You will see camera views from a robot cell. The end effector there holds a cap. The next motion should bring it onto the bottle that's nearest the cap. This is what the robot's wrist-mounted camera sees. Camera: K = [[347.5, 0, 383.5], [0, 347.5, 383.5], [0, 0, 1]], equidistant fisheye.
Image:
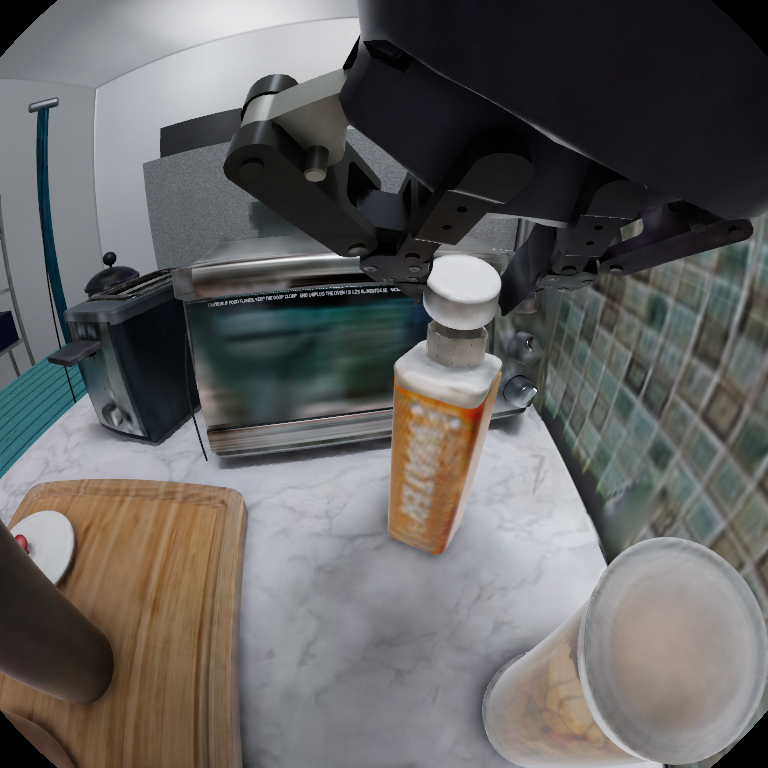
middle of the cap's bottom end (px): (459, 304)
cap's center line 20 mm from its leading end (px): (464, 276)
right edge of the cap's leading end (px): (496, 310)
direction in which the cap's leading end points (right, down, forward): [0.03, 0.56, 0.83]
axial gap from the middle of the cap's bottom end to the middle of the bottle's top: 1.7 cm
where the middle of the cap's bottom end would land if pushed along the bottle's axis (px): (456, 331)
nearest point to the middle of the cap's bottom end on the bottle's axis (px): (461, 301)
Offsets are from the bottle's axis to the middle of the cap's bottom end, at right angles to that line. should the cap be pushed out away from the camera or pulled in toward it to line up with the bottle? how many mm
pushed out away from the camera, 7 mm
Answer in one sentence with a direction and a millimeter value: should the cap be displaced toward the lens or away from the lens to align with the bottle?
It should be displaced 7 mm away from the lens.
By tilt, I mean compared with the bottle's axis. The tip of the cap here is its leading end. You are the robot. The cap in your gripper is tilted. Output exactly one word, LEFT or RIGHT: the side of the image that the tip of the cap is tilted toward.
LEFT
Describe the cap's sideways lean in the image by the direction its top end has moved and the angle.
Right, 3°
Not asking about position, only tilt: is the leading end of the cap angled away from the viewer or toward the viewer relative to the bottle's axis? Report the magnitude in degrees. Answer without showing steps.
away, 26 degrees
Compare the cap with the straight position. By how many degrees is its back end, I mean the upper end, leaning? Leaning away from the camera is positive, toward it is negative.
-26°
